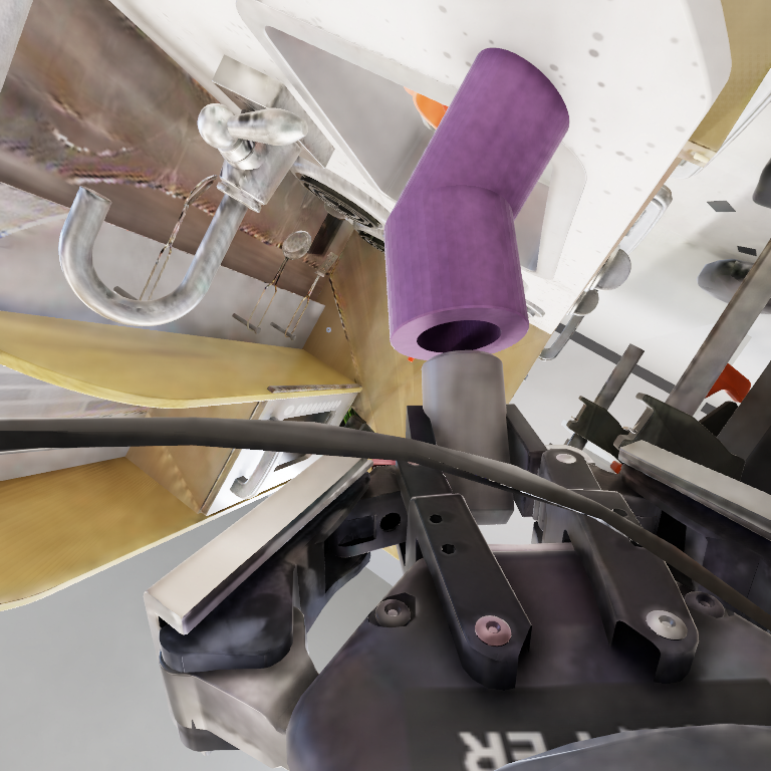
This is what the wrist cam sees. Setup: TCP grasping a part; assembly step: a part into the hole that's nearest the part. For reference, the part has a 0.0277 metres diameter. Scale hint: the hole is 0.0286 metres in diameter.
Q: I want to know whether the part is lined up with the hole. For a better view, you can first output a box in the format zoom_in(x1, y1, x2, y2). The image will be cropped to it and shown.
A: zoom_in(320, 270, 580, 530)
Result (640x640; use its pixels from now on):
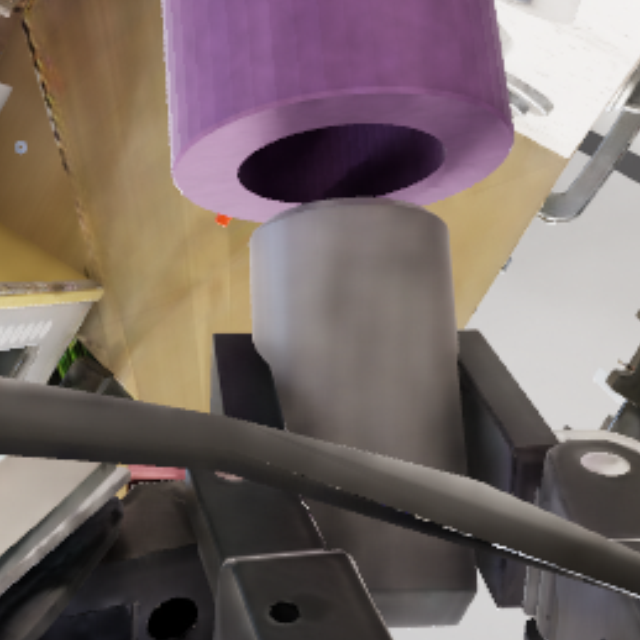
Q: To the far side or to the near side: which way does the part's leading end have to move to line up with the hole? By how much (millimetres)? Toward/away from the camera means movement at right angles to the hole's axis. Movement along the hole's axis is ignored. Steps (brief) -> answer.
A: Leading end at (346, 224), hole at (340, 167)
Gap along the axis ≈ 6.7 mm
Pushed straight in, it lands at (342, 180)
Its miss has a component of 13.6 px to the far side
Scale that way ≈ 2.61 px/mm
Offset = 13.6 / 2.61 = 5.2 mm
Answer: Near side, 5.2 mm
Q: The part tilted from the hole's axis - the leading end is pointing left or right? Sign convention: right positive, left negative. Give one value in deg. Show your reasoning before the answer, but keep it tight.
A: Leading end at (346, 224)
30 mm back along its center line: (359, 437)
If it were straight, that would be at (368, 436)
The difference has a component of 9.6 px left
At about 7.56 px/mm, that's 9.6 / 7.56 = 1.3 mm
Its tail end leans asin(1.3 / 30) = 2° that way, so its leading end points right
Answer: 2
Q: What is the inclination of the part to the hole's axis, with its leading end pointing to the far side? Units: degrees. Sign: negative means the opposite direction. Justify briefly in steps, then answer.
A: If it were straight, the part would be seen about 71° from end-on
It's seen about 72° from end-on
Its tail end leans 72 - 71 = 1° to the far side, so its leading end points to the near side
Answer: -1
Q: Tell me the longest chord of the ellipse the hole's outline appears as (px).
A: 210 px
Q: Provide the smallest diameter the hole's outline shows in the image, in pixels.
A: 77 px
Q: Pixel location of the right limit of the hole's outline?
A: (445, 154)
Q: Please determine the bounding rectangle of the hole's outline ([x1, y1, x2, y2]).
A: [237, 123, 445, 204]
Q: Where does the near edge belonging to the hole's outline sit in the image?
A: (336, 125)
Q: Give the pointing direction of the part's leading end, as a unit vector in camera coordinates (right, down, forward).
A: [-0.01, -0.96, 0.26]
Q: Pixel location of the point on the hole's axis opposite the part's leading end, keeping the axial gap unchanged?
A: (345, 212)
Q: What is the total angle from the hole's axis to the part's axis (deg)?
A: 3°
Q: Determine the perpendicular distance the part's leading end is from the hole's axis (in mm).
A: 5.2 mm
